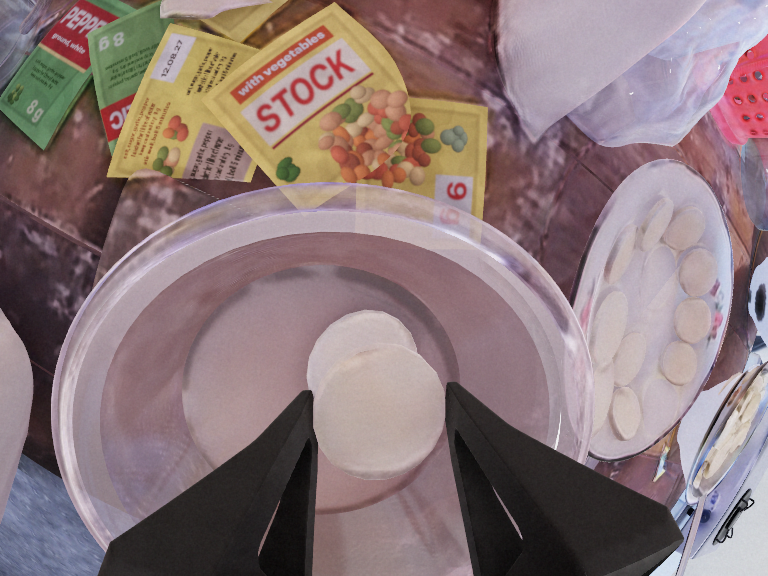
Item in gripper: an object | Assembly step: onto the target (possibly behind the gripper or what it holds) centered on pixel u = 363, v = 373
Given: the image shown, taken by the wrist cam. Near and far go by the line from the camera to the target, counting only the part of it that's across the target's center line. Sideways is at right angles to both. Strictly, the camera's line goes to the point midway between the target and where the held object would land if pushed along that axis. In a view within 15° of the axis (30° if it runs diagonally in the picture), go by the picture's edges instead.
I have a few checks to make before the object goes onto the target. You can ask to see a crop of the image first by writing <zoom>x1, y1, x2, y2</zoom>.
<zoom>230, 220, 520, 510</zoom>
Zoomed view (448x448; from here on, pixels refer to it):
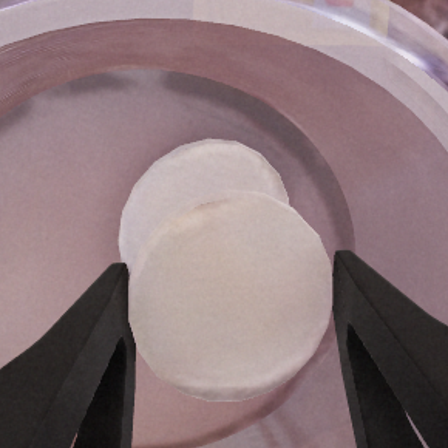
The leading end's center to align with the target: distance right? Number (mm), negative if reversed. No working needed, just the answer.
0.4
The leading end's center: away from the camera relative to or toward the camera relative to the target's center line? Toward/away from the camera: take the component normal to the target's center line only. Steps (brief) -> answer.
Leading end at (231, 298), target at (206, 236)
Gap along the axis ≈ 40.1 mm
Pushed straight on, it lands at (200, 226)
Its miss has a component of 11.1 px toward the camera
Scale that way ≈ 3.37 px/mm
Offset = 11.1 / 3.37 = 3.3 mm
So: Toward
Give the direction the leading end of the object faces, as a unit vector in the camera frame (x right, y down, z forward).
[-0.22, -0.15, 0.96]
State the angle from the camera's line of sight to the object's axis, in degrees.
31
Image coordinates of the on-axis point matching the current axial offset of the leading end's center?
(239, 309)
